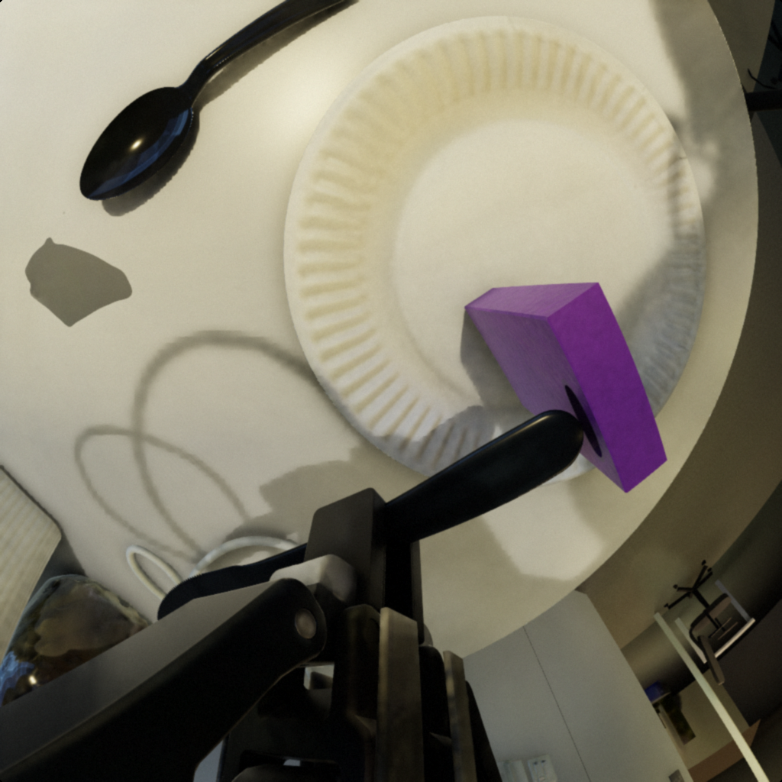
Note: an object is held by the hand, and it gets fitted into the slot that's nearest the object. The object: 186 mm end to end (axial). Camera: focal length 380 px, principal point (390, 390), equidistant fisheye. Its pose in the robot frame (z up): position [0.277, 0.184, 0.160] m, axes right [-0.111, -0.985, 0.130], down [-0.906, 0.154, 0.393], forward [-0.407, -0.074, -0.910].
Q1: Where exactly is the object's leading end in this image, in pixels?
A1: (580, 425)
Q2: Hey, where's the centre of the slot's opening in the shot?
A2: (584, 422)
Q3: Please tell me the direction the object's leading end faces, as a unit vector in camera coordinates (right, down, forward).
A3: [0.85, -0.50, -0.16]
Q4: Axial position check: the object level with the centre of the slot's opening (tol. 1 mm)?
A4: yes
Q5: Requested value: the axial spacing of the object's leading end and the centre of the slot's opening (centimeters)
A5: 0.1 cm
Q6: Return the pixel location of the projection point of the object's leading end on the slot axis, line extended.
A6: (582, 424)
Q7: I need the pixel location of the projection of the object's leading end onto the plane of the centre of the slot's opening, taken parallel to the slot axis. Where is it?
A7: (583, 423)
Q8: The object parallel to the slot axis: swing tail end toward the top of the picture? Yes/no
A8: no
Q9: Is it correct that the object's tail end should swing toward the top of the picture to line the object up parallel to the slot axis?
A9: no
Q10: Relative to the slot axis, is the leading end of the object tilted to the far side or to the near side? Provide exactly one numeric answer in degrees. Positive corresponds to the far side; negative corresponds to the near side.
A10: -1.0
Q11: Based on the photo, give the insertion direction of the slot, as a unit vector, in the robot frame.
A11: [0.46, -0.89, 0.00]
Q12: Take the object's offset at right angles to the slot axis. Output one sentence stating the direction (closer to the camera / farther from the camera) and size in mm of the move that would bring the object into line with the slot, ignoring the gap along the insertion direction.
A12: Move it 2 mm closer to the camera.
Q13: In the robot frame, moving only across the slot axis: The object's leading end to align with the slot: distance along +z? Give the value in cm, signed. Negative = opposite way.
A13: +0.1
